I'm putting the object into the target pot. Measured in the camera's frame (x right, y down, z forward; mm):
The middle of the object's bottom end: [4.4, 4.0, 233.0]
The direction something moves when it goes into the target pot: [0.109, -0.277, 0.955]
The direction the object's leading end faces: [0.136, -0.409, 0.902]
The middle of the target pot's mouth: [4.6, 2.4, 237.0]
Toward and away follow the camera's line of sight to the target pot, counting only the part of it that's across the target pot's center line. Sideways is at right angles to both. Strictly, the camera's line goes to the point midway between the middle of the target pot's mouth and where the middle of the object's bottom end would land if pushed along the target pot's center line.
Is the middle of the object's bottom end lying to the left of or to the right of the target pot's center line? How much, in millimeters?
Right, 0.4 mm
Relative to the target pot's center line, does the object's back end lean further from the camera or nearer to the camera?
Further
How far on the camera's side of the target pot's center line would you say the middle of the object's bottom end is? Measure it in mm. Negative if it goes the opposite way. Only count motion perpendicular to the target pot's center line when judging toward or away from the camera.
-0.4
